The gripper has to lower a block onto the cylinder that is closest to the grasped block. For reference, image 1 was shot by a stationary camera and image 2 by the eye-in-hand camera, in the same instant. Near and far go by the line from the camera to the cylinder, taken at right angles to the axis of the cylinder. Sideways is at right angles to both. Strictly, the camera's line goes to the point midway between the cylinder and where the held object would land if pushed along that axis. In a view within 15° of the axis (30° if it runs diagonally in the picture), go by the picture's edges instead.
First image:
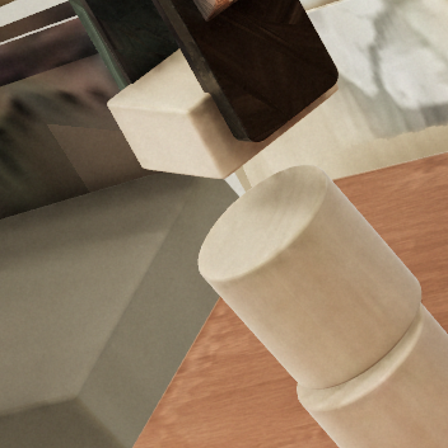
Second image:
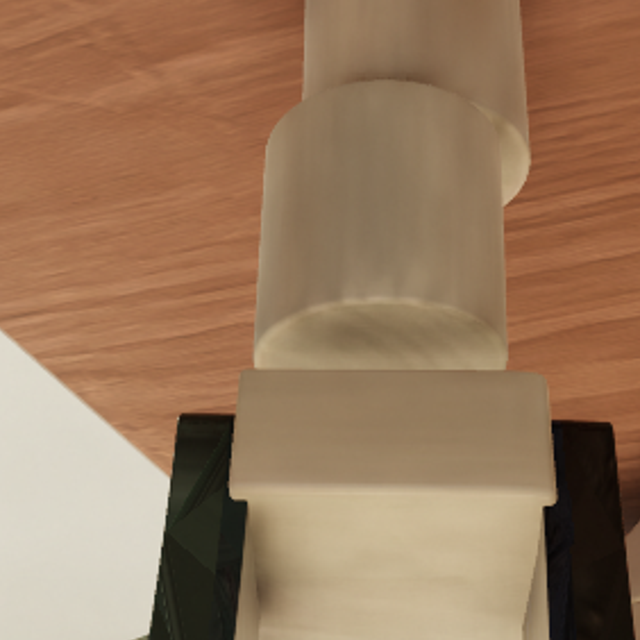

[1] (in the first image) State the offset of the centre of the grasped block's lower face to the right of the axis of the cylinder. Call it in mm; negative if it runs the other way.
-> 8.3
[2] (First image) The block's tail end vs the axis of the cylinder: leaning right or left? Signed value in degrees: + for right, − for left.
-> 11
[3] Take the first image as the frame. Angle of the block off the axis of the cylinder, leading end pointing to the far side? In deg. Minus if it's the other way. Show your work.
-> If it were straight, the block would be seen about 66° from end-on
It's seen about 71° from end-on
Its tail end leans 71 - 66 = 5° to the far side, so its leading end points to the near side
Answer: -5
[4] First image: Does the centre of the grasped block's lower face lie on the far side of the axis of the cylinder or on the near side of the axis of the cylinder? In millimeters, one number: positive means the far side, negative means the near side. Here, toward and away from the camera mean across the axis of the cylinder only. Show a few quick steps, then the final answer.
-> The first image: leading end at (242,129), cylinder at (260,220)
The second image: leading end at (394,458), cylinder at (378,366)
Let g be the gap along the axis, d the offset away from the first image's camera, and s the offset to the right in the first image
s ≈ 8.3 mm
In the first image it looks 14.3 mm out along the axis: 0.91 g + 0.42 d = 14.3
In the second image it looks 1.7 mm across the axis (right is positive): -0.94 d + 0.33 s = 1.7
Solving: g = 15.2 mm, d = 1.1 mm
Answer: 1.1
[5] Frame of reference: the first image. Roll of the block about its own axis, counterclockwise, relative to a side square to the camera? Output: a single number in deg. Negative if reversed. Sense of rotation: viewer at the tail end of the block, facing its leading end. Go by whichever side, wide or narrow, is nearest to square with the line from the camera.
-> 24
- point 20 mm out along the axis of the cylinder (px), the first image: (192,143)
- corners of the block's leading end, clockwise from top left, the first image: (140,170), (258,79), (345,87), (224,181)
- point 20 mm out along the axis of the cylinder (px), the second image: (377,531)
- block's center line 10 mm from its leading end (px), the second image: (394,539)
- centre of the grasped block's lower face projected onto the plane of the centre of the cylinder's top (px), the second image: (394,330)
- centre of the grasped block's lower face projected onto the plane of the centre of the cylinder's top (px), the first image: (293,188)
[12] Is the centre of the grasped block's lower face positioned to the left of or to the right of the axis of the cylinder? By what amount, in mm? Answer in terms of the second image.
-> right, 1.7 mm
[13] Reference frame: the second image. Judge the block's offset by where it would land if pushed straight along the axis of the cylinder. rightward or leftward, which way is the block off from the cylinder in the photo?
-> rightward
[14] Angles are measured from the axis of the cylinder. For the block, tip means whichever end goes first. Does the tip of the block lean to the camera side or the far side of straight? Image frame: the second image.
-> It leans to the far side, by 12°.
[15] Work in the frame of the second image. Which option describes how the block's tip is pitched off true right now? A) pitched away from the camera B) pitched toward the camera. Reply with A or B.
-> A
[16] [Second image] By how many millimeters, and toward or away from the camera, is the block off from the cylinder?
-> 8.1 mm toward the camera.
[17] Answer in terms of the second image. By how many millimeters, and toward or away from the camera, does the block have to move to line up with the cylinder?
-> 8.1 mm away from the camera.
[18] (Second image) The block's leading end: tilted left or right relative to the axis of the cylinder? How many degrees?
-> 0 degrees
